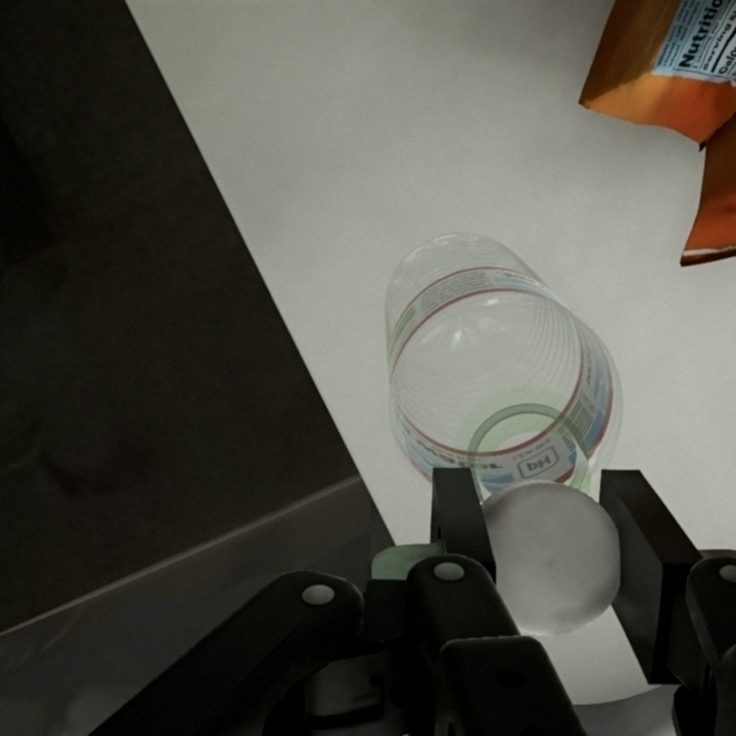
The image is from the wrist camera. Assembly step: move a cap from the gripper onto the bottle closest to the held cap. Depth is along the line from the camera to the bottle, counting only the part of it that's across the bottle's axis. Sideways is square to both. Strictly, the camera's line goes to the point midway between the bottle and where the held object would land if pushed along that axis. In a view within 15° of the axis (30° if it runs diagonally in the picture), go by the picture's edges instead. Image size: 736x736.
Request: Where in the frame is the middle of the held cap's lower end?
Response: (536, 553)
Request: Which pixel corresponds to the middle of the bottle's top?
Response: (527, 462)
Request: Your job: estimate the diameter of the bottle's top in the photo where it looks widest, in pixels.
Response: 123 px
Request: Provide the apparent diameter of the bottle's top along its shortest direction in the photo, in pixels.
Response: 110 px
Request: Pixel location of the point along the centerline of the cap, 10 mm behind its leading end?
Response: (547, 558)
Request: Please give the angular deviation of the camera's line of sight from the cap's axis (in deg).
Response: 12°
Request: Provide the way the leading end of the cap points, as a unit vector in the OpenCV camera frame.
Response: [0.00, 0.11, 0.99]
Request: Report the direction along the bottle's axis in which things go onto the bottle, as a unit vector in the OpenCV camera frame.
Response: [0.02, -0.29, 0.96]
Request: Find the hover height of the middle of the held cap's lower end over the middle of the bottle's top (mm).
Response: 39.2 mm
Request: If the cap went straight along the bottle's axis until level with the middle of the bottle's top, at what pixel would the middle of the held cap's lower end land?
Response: (507, 469)
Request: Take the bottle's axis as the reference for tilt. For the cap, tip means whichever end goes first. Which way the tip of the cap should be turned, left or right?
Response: It should be turned to the right.
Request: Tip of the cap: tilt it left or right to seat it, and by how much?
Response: Right by 9°
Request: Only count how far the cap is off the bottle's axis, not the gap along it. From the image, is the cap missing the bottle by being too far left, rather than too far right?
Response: Yes
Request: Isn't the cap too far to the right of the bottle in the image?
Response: No
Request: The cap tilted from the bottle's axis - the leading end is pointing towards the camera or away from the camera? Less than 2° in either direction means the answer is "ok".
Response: Away
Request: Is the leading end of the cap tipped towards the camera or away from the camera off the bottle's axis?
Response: Away
